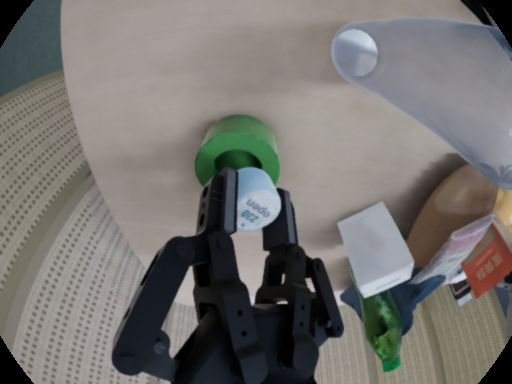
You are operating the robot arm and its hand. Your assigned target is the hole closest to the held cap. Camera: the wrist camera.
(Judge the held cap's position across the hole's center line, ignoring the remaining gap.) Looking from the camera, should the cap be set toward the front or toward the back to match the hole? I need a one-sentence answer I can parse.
It should be set toward the back.
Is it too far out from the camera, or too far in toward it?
Too far in toward the camera, 2.4 mm.
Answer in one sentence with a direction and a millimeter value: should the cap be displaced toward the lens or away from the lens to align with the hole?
It should be displaced 2.4 mm away from the lens.
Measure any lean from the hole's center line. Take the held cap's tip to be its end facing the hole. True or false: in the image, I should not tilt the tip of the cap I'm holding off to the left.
True
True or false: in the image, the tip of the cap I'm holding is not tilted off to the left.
False
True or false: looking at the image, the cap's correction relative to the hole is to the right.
False
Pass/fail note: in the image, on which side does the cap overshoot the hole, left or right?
Right
